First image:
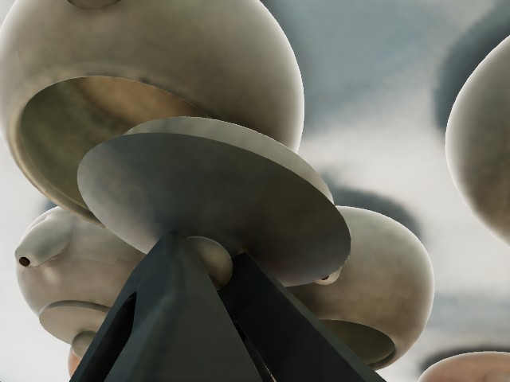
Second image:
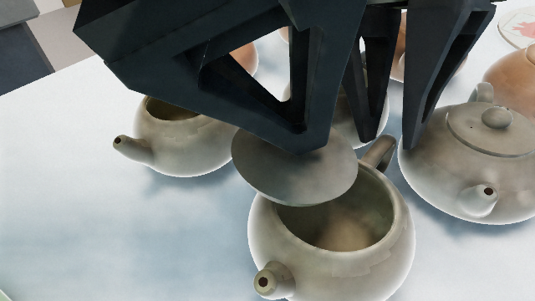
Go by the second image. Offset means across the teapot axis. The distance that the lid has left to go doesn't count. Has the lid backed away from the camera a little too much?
Yes

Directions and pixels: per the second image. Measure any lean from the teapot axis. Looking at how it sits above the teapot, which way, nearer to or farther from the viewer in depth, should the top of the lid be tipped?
Toward the viewer

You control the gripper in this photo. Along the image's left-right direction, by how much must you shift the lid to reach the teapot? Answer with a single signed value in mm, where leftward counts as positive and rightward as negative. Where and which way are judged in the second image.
-20 mm

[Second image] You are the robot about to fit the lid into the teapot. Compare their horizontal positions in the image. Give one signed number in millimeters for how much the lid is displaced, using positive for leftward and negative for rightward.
+20 mm

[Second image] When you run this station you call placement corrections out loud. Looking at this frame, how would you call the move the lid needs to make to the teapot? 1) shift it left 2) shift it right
2

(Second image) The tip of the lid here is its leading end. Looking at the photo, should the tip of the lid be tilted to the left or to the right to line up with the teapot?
To the right.

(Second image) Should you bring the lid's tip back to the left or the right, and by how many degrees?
The right, 10°

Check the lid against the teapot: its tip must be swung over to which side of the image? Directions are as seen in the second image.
Right
